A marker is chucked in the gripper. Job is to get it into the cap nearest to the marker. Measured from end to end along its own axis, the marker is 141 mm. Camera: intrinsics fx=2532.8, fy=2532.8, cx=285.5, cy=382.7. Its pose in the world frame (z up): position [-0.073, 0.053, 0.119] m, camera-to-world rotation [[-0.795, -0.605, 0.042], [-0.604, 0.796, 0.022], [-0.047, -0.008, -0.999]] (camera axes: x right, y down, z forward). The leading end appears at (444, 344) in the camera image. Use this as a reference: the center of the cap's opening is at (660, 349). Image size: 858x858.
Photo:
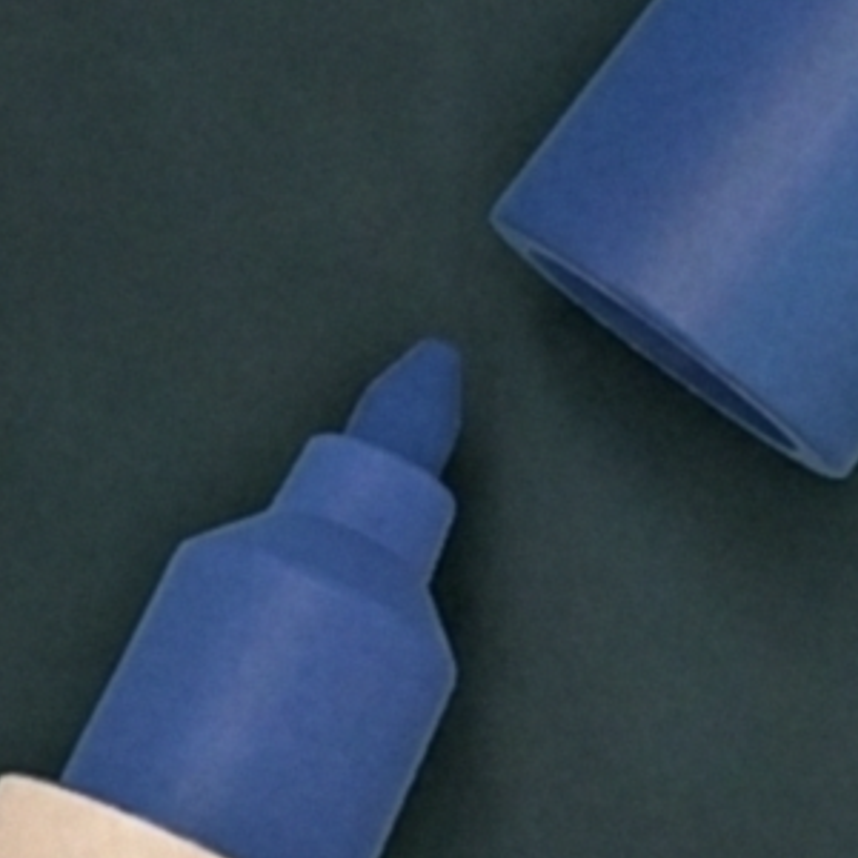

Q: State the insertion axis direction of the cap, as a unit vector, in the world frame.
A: [0.00, -1.00, 0.00]
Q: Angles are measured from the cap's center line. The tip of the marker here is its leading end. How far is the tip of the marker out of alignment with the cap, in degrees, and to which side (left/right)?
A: 12 degrees, left
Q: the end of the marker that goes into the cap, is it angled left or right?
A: left
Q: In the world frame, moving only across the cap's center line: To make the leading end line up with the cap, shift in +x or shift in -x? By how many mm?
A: -x, 8 mm
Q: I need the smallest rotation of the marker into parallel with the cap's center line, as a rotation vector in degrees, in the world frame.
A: [-18, 0, -11]
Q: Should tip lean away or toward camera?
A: toward
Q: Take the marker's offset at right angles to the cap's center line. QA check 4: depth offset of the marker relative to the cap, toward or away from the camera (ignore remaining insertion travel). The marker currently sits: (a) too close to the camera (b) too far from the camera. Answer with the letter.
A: b
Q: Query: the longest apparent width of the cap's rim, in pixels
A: 325 px
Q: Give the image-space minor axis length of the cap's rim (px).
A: 25 px
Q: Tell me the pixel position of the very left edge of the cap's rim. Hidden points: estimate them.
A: (531, 251)
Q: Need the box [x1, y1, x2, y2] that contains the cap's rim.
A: [531, 251, 792, 447]
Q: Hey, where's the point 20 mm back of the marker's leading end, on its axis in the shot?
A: (252, 749)
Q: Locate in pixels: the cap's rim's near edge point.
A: (673, 342)
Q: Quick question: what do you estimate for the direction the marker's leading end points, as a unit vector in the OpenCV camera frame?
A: [0.42, -0.86, 0.29]
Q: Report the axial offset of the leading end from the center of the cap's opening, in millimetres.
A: 5 mm
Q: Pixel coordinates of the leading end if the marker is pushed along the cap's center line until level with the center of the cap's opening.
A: (518, 247)
